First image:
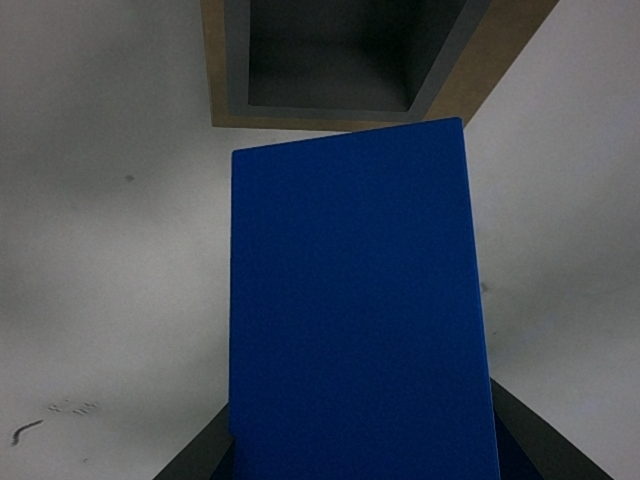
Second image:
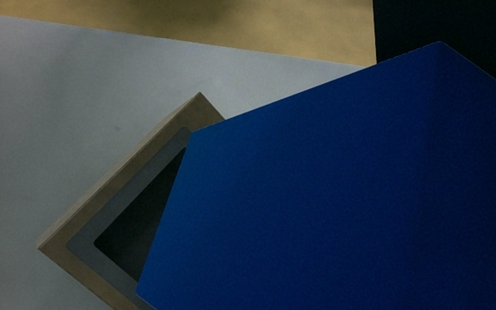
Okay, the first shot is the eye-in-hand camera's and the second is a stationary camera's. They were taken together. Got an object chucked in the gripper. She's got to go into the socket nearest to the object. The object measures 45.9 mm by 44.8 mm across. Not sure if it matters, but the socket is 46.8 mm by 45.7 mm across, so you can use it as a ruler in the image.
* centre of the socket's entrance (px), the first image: (343, 57)
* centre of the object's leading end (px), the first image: (363, 176)
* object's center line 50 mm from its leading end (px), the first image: (375, 406)
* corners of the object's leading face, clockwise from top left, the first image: (229, 149), (461, 114), (467, 196), (299, 215)
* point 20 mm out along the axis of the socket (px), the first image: (348, 130)
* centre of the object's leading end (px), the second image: (235, 231)
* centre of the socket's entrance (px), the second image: (189, 234)
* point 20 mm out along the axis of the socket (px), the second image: (212, 237)
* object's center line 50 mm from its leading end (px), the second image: (383, 253)
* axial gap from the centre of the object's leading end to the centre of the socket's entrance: 32 mm
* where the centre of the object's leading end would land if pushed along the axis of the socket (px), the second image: (194, 228)
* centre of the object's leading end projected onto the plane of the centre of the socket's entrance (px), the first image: (355, 57)
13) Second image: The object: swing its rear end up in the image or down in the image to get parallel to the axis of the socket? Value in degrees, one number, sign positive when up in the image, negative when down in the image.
2
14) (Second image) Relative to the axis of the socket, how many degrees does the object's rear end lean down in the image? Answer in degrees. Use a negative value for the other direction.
2
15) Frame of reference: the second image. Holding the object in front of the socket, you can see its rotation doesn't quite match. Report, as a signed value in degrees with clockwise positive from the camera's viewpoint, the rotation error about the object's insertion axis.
-23 degrees
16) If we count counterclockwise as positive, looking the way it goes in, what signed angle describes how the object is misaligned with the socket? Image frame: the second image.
23°
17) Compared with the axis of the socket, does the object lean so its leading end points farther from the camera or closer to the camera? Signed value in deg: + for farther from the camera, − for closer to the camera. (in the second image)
-3
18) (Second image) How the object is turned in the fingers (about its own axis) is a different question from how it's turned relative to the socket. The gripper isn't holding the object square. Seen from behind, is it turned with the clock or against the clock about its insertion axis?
It's turned against the clock.
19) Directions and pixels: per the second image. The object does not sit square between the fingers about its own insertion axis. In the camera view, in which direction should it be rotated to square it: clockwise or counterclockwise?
Clockwise
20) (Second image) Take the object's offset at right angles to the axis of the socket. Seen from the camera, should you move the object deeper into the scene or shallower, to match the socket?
Shallower
